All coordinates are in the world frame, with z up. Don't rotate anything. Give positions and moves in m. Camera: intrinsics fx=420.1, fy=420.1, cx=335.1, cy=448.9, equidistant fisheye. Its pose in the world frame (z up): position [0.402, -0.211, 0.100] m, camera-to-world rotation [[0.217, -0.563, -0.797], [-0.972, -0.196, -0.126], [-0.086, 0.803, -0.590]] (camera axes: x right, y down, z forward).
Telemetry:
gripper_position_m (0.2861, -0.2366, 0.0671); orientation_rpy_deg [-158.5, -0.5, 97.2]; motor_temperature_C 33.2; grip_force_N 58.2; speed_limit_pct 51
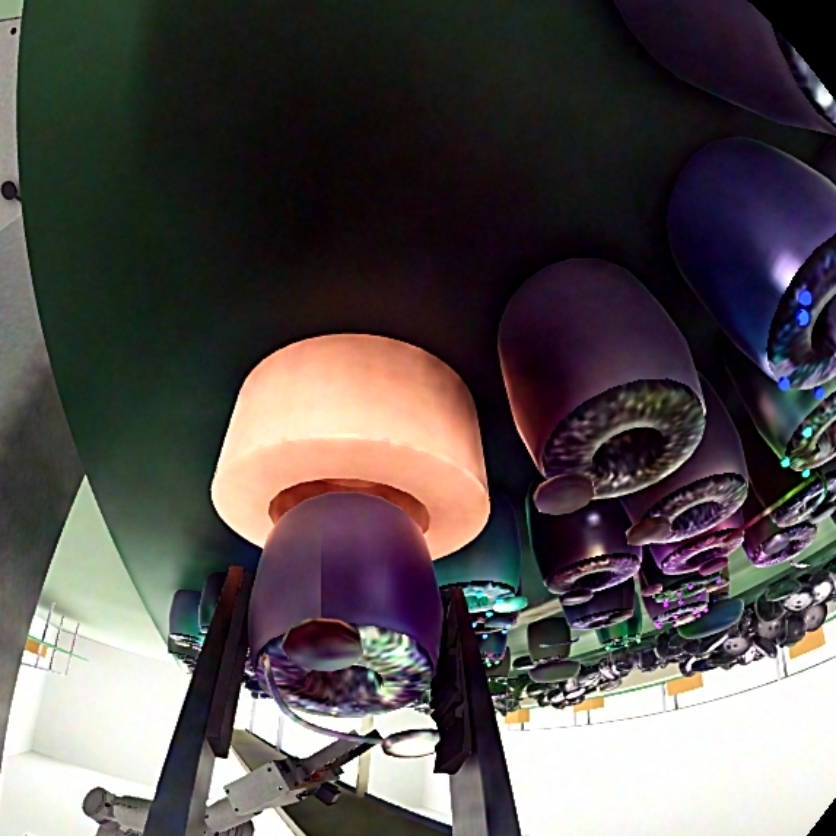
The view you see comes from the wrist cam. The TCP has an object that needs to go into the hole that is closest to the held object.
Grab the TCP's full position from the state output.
(0.2861, -0.2366, 0.0671)
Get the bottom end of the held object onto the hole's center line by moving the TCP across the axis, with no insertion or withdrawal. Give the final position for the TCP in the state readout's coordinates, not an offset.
(0.2867, -0.2364, 0.0671)
